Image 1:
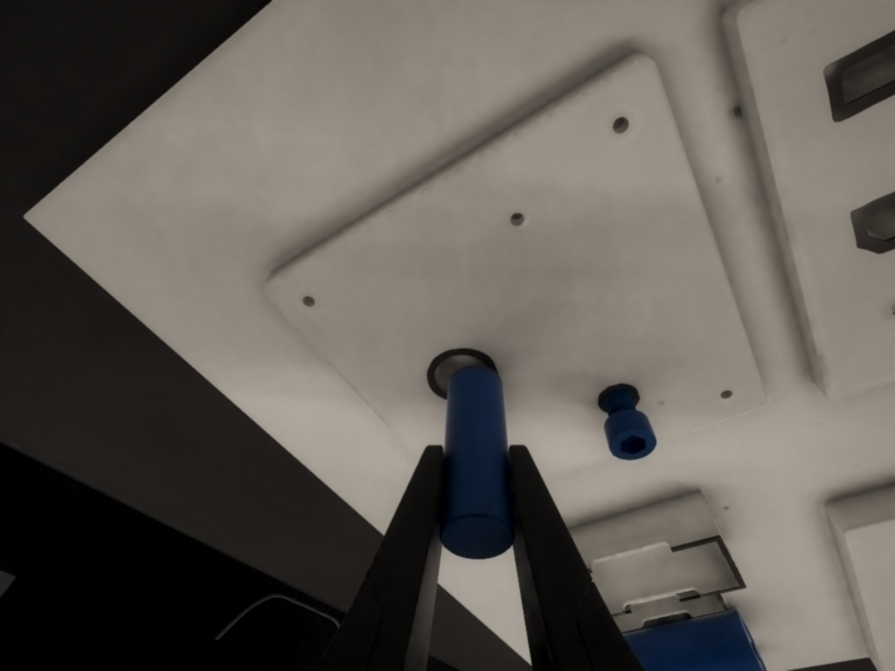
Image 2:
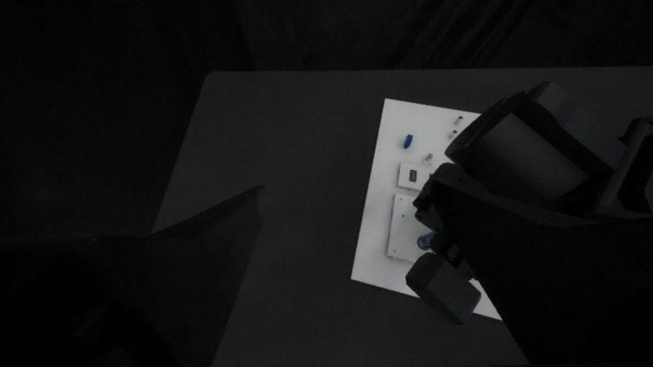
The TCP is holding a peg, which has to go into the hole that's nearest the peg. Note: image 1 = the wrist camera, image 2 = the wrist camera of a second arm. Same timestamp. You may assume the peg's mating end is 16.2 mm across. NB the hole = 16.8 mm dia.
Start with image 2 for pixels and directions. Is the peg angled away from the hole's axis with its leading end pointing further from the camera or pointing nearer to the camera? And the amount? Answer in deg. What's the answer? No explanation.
0.0 deg
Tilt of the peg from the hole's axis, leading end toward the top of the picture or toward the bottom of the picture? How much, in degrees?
down, 1.0 deg
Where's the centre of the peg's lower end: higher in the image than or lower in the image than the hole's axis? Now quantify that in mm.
higher, 3.3 mm
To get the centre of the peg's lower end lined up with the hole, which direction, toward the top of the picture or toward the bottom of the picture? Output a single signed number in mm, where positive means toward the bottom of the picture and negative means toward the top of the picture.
3.3
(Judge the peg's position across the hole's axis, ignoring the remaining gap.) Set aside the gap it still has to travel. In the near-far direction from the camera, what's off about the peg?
It's too far from the camera.
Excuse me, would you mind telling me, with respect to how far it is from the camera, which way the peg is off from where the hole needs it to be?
Too far from the camera
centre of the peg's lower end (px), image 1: (475, 385)
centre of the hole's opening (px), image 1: (462, 377)
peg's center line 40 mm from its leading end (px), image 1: (476, 499)
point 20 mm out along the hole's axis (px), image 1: (460, 424)
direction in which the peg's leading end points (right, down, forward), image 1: [0.04, -0.56, 0.82]
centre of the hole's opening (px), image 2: (424, 243)
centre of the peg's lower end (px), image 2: (426, 240)
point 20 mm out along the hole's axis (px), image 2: (429, 241)
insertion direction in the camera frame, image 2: [0.03, 0.40, 0.92]
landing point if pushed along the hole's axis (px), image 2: (424, 240)
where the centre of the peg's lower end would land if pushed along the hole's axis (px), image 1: (475, 373)
